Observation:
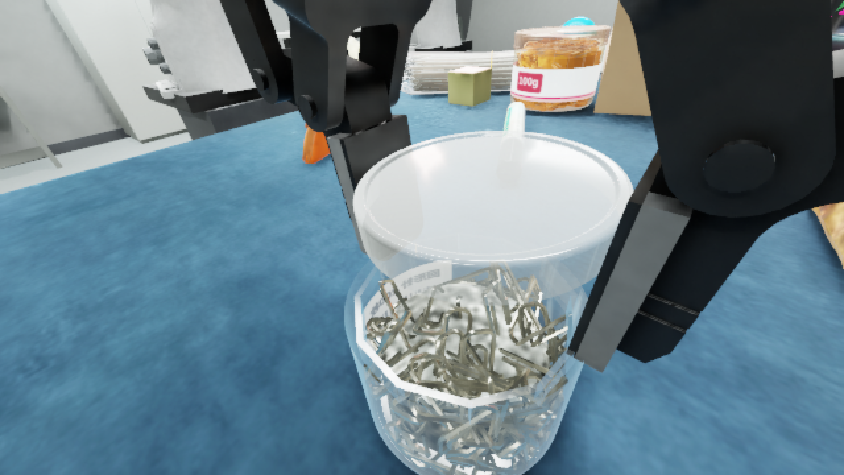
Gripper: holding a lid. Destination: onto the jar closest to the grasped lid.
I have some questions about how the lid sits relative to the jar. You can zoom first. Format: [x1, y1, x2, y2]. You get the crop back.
[340, 45, 770, 475]
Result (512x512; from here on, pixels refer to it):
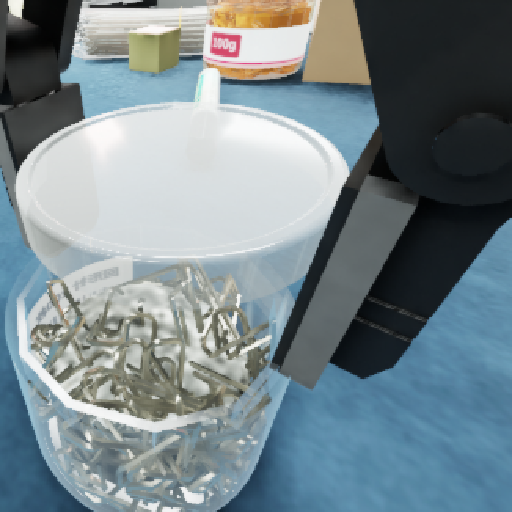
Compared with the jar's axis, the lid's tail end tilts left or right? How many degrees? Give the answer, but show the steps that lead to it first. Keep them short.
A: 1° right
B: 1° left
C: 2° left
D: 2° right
Leading end at [169, 197]
10 mm back along its center line: [169, 151]
If it were straight, that would be at [171, 150]
The difference has a component of 2.4 px left
At about 5.6 px/mm, that's 2.4 / 5.6 = 0.4 mm
Its tail end leans asin(0.4 / 10) = 2° that way, so its leading end points right
Final answer: C
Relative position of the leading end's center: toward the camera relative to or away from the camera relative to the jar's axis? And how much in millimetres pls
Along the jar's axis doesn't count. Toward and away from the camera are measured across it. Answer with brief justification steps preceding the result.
Leading end at [169, 197], jar at [145, 298]
Gap along the axis ≈ 14.9 mm
Pushed straight on, it lands at [166, 256]
Its miss has a component of 43.4 px away from the camera
Scale that way ≈ 3.29 px/mm
Offset = 43.4 / 3.29 = 13.2 mm
Final answer: away, 13.2 mm
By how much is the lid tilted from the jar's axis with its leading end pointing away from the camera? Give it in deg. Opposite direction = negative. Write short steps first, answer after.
Leading end at [169, 197]
10 mm back along its center line: [169, 151]
If it were straight, that would be at [171, 150]
The difference has a component of 0.8 px toward the camera
At about 2.3 px/mm, that's 0.8 / 2.3 = 0.3 mm
Its tail end leans asin(0.3 / 10) = 2° that way, so its leading end points away from the camera
Final answer: 2
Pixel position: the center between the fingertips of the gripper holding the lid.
[162, 273]
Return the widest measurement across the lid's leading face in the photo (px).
310 px
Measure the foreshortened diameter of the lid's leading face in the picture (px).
173 px
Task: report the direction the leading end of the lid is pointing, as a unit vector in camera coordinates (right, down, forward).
[0.11, 0.79, 0.60]
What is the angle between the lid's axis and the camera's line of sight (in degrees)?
57°
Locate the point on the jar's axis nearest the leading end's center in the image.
[146, 236]
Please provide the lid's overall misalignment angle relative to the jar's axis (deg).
3°
